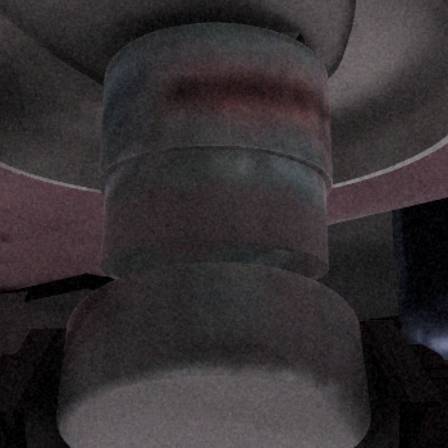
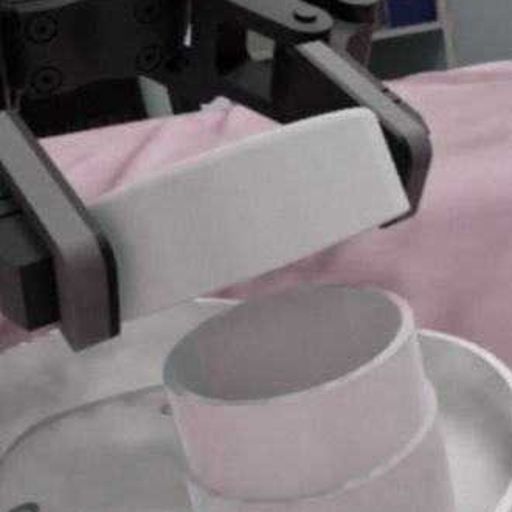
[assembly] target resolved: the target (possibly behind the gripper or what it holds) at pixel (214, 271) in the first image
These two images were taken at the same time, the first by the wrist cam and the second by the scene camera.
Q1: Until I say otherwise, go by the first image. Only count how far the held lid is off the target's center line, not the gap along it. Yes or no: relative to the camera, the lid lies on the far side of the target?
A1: No
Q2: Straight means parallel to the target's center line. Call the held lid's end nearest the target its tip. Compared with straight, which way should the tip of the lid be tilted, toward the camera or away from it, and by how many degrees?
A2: Toward the camera, 18.4°
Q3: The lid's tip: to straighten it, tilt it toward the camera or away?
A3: Toward, by 18.4°.
